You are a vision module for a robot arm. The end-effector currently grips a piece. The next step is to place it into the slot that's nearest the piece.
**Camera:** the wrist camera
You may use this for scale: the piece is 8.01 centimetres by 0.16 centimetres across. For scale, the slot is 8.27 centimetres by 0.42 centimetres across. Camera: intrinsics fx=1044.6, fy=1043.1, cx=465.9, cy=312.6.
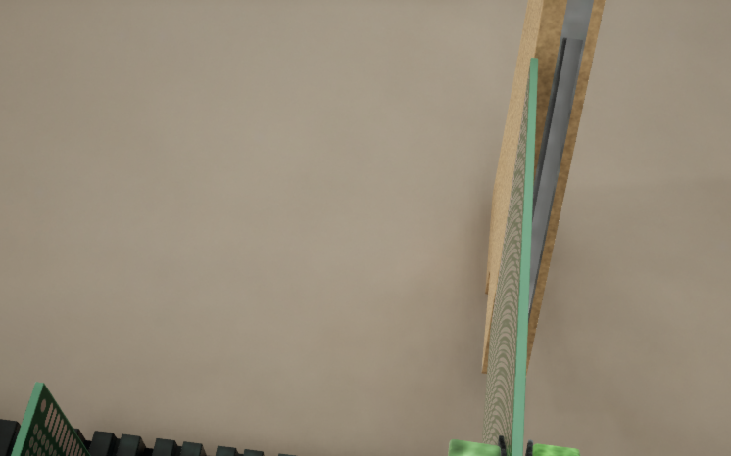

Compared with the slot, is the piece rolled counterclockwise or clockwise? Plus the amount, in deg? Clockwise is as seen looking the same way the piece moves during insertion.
1° counterclockwise

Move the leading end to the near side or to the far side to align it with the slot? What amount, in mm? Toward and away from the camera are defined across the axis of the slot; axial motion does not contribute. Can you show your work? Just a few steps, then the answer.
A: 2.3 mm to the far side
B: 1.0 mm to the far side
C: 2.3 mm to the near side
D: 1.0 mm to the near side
Leading end at [511, 209], slot at [542, 199]
Gap along the axis ≈ 1.4 mm
Pushed straight in, it lands at [511, 205]
Its miss has a component of 7.8 px to the far side
Scale that way ≈ 3.46 px/mm
Offset = 7.8 / 3.46 = 2.3 mm
=> C

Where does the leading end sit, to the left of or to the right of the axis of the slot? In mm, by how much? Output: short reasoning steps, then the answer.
Leading end at [511, 209], slot at [542, 199]
Gap along the axis ≈ 1.4 mm
Pushed straight in, it lands at [511, 205]
Its miss has a component of 30.1 px left
Scale that way ≈ 4.3 px/mm
Offset = 30.1 / 4.3 = 7.0 mm
=> 7.0 mm left

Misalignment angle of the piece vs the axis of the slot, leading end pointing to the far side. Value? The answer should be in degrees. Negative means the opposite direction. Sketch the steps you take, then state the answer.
If it were straight, the piece would be seen about 37° from end-on
It's seen about 38° from end-on
Its tail end leans 38 - 37 = 1° to the far side, so its leading end points to the near side
=> -1

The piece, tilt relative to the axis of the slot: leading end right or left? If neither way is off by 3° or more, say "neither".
neither
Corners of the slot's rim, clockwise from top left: [563, 37], [583, 40], [525, 327], [509, 325]
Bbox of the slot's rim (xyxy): [509, 37, 583, 327]
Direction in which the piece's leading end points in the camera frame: [0.07, -0.69, 0.72]
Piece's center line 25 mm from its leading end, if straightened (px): [506, 279]
